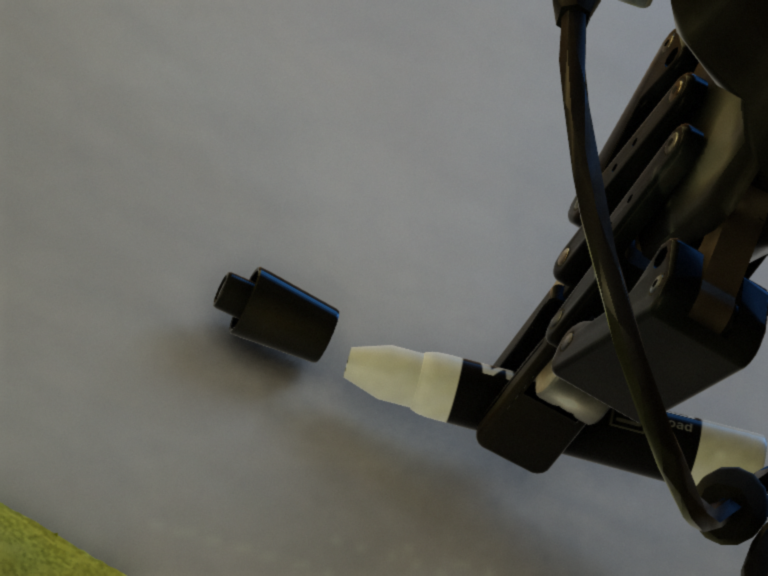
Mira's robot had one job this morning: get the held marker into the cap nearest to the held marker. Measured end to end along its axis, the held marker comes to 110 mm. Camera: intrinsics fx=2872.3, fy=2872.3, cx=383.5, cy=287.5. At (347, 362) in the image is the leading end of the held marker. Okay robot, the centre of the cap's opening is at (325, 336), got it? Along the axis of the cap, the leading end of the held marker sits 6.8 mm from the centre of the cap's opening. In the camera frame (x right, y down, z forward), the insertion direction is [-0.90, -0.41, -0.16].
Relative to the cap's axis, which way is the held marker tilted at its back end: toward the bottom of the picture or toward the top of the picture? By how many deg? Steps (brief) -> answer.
Leading end at (347, 362)
50 mm back along its center line: (534, 411)
If it were straight, that would be at (519, 439)
The difference has a component of 31.3 px toward the top of the picture
At about 3.85 px/mm, that's 31.3 / 3.85 = 8.1 mm
Its back end leans asin(8.1 / 50) = 9° that way, so its leading end points toward the bottom of the picture
So: Up, 9°
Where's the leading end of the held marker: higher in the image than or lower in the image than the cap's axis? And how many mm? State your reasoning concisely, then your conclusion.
Leading end at (347, 362), cap at (325, 336)
Gap along the axis ≈ 6.8 mm
Pushed straight in, it lands at (323, 351)
Its miss has a component of 14.9 px toward the bottom of the picture
Scale that way ≈ 3.86 px/mm
Offset = 14.9 / 3.86 = 3.9 mm
So: Lower, 3.9 mm
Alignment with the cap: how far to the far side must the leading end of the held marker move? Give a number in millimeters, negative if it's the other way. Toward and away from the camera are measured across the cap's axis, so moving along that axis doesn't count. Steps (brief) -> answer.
Leading end at (347, 362), cap at (325, 336)
Gap along the axis ≈ 6.8 mm
Pushed straight in, it lands at (323, 351)
Its miss has a component of 4.2 px to the near side
Scale that way ≈ 0.59 px/mm
Offset = 4.2 / 0.59 = 7.1 mm
So: 7.1
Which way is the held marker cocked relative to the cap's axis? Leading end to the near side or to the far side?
Far side
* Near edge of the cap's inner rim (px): (329, 337)
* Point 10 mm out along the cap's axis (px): (360, 351)
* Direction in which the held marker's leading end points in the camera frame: [-0.97, -0.26, -0.03]
